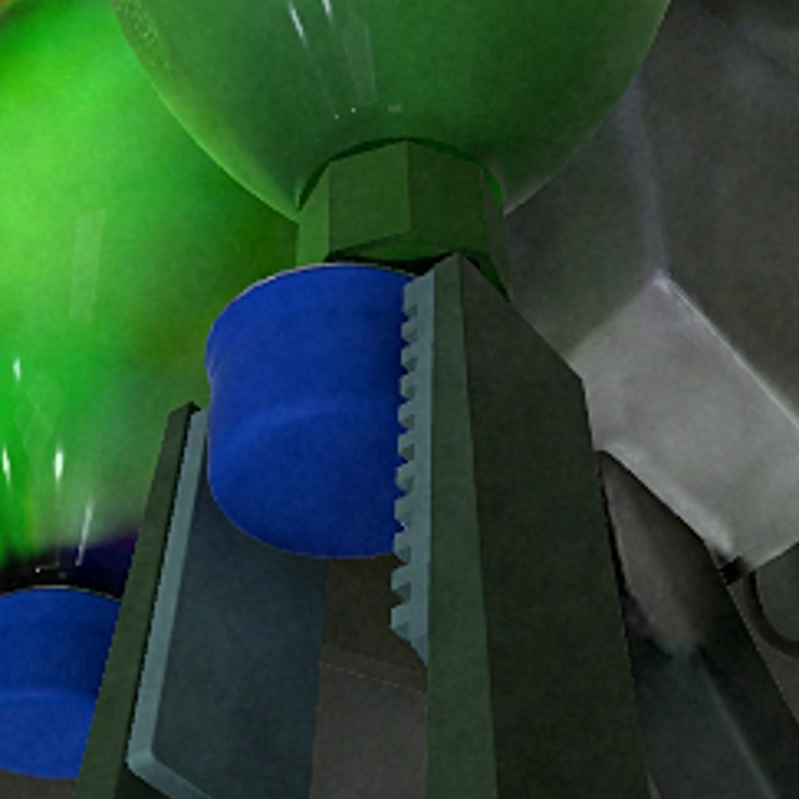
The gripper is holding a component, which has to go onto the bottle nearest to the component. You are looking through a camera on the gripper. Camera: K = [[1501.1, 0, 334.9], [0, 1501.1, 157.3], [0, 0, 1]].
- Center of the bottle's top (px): [404, 307]
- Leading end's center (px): [342, 355]
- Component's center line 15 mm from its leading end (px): [344, 463]
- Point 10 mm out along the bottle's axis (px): [407, 374]
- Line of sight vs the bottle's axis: 48°
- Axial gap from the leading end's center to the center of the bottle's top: 5 mm
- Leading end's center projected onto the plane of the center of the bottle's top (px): [342, 325]
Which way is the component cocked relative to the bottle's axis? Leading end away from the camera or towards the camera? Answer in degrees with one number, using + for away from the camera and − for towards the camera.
0
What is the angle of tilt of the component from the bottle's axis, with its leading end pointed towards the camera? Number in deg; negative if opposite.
0
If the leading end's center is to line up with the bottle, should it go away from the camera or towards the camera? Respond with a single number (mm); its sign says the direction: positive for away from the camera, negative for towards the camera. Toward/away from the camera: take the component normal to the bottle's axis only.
-3
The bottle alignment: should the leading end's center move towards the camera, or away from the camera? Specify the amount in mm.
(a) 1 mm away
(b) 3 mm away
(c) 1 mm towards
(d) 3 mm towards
d
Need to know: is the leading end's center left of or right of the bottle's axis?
Left
